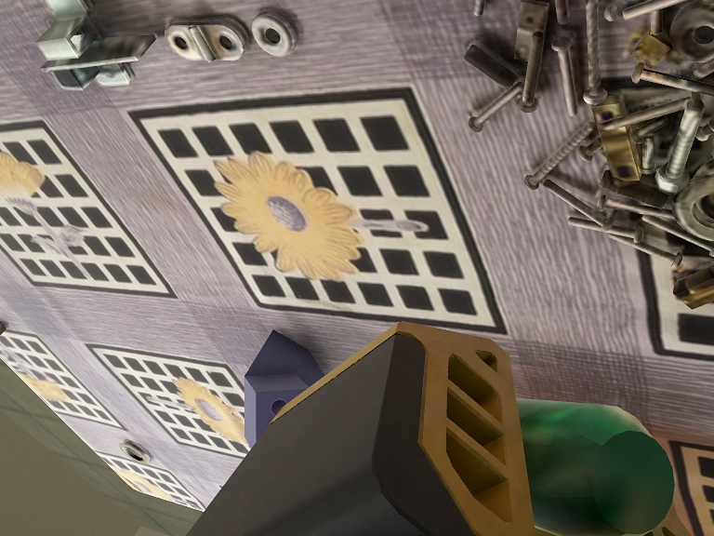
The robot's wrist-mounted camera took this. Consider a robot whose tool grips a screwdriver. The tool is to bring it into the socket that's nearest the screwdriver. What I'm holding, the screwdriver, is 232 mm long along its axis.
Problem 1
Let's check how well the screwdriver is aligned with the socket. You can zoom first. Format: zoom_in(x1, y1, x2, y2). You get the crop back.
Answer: zoom_in(220, 350, 320, 450)
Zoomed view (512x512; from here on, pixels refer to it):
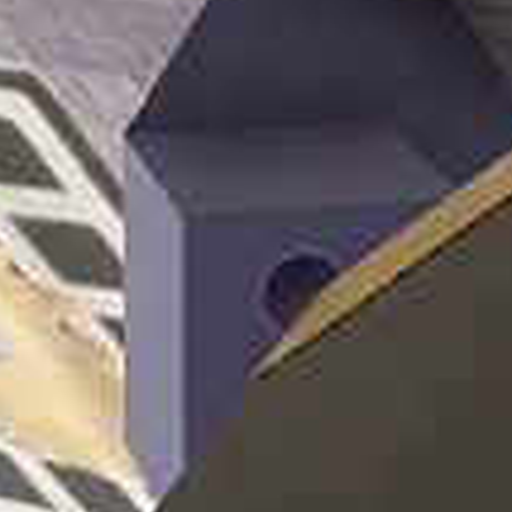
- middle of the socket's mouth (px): (304, 294)
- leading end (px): (329, 299)
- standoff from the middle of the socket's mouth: 17 mm
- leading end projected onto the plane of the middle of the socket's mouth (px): (292, 252)
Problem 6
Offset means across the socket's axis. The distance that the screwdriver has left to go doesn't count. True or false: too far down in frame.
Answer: False
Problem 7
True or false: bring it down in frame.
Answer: True
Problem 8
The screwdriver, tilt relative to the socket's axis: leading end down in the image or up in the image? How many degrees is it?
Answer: Can't tell exactly from this view: somewhere between 8° up and 41° down. I'd look again from closer, or from another side.
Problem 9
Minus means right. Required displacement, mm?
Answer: -1 mm
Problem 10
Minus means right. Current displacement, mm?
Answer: 1 mm
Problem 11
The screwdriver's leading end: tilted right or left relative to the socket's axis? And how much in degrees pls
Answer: Unclear from this view: probably between 34° left and 15° right. A closer look or another angle would help.
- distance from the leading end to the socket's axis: 4 mm
